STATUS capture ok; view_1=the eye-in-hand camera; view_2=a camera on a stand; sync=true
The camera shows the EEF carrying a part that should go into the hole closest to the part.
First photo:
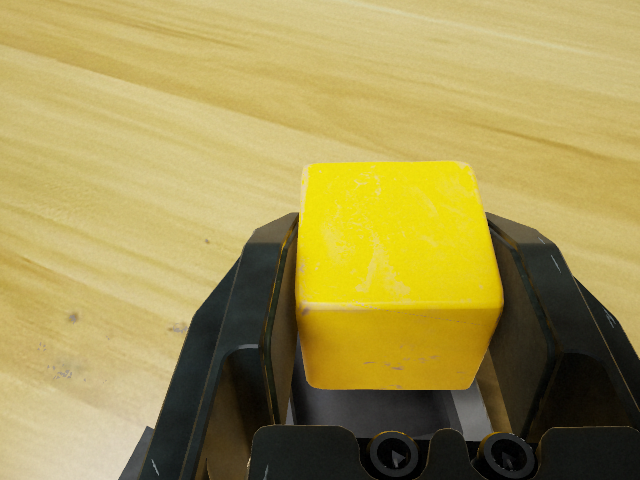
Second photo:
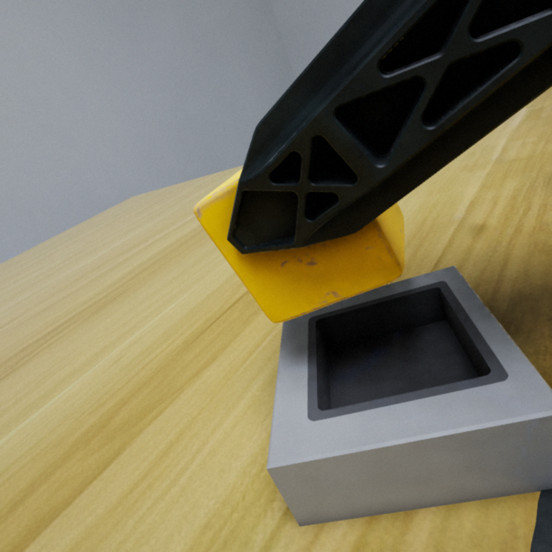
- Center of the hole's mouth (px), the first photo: (358, 368)
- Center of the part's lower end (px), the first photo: (383, 320)
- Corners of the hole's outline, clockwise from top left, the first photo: (276, 315), (410, 288), (451, 429), (299, 461)
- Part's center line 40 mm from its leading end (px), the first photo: (392, 224)
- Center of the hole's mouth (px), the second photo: (385, 341)
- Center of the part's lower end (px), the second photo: (342, 269)
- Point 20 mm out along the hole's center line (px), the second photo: (368, 287)
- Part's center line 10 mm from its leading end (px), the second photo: (326, 242)
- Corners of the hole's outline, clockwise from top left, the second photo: (315, 320), (438, 286), (493, 374), (317, 412)
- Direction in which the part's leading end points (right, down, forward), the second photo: [0.53, 0.79, 0.30]
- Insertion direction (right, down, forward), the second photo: [0.36, 0.84, 0.40]
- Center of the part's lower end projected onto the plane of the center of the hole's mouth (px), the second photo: (363, 331)
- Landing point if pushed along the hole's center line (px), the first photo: (379, 345)
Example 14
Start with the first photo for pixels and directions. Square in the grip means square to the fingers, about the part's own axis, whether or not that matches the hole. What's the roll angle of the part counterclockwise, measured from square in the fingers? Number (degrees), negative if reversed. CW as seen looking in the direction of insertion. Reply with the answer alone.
1
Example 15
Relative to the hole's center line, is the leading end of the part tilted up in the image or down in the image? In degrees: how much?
Down, 11°
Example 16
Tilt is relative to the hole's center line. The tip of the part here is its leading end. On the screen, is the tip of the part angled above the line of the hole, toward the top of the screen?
No
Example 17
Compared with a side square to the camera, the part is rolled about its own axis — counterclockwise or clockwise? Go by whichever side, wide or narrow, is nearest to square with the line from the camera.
Counterclockwise
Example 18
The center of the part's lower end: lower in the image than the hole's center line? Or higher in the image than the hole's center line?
Higher
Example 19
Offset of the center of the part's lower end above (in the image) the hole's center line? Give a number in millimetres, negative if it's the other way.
7.3
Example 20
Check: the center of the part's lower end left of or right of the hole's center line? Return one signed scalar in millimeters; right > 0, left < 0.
6.7
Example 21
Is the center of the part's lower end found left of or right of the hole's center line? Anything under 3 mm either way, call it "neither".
Right
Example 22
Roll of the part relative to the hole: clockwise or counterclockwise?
Clockwise
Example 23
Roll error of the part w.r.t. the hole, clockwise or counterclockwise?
Clockwise
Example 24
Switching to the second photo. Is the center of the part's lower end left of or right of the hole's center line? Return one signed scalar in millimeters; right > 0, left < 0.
-5.5
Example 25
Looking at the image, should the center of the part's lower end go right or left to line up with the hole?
Right
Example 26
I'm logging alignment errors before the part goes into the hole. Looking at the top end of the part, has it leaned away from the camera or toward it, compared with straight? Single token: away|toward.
away
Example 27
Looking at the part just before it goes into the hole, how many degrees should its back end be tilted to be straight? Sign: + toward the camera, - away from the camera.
+3°
